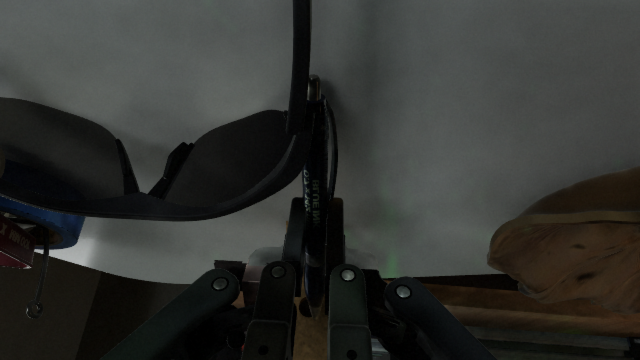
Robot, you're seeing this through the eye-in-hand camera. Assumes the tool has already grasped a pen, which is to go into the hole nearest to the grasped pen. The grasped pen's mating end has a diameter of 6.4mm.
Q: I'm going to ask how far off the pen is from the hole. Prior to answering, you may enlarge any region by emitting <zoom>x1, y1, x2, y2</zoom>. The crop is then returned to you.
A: <zoom>260, 260, 360, 360</zoom>
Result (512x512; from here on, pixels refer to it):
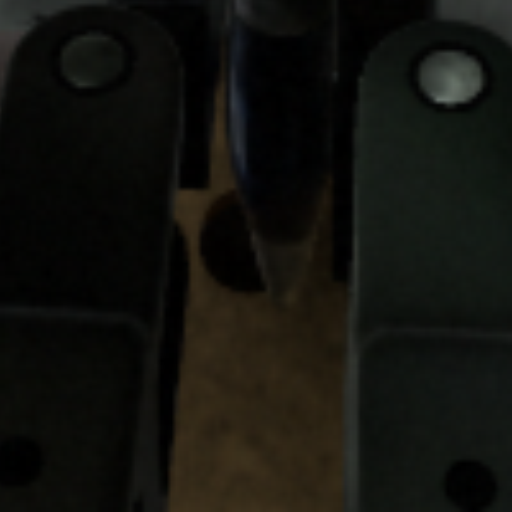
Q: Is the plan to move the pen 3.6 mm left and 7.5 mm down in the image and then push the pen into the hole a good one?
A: Not yet. That move goes the wrong way. Swing the pen's back end 3° right and 25° down in the image, pivoting on its leading end. Shift the pen 3.6 mm left and 7.5 mm up in the image. Then slide it straight in.
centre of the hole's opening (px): (249, 239)
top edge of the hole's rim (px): (250, 186)
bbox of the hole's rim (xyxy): [197, 186, 301, 294]
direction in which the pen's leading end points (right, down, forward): [0.00, 0.78, 0.62]
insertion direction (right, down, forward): [-0.07, 0.45, 0.89]
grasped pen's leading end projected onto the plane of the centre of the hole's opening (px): (281, 309)
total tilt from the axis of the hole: 25°
